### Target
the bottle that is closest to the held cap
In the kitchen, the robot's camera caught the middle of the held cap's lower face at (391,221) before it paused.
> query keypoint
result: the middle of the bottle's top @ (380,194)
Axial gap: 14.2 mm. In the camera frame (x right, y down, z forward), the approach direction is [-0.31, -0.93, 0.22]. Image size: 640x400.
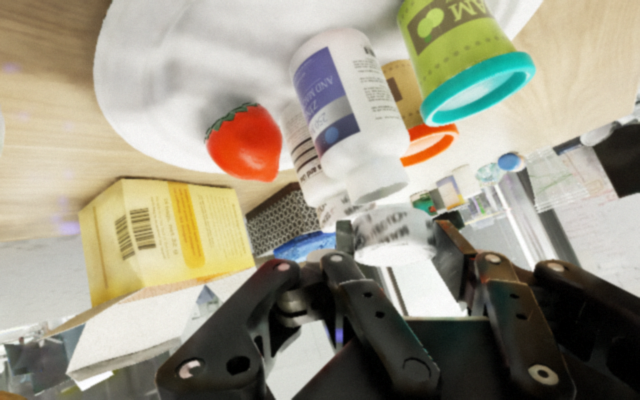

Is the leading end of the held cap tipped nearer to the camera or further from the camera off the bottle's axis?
Further
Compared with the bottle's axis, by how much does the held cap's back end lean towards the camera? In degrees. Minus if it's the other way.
16
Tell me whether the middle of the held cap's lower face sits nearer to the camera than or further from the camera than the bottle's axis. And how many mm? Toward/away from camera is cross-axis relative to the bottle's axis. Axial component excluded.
Unclear from this view: probably between 10.0 mm nearer and 3.0 mm further. I'd look again from closer, or from another side.
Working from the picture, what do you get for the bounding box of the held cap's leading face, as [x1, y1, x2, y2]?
[352, 205, 431, 234]
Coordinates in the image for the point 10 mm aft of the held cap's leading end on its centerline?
(392,241)
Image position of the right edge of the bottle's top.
(411,183)
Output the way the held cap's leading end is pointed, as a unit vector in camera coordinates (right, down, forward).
[0.00, -0.91, 0.42]
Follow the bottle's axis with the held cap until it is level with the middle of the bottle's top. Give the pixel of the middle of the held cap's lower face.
(380,194)
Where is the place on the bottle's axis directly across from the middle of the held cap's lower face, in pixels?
(391,221)
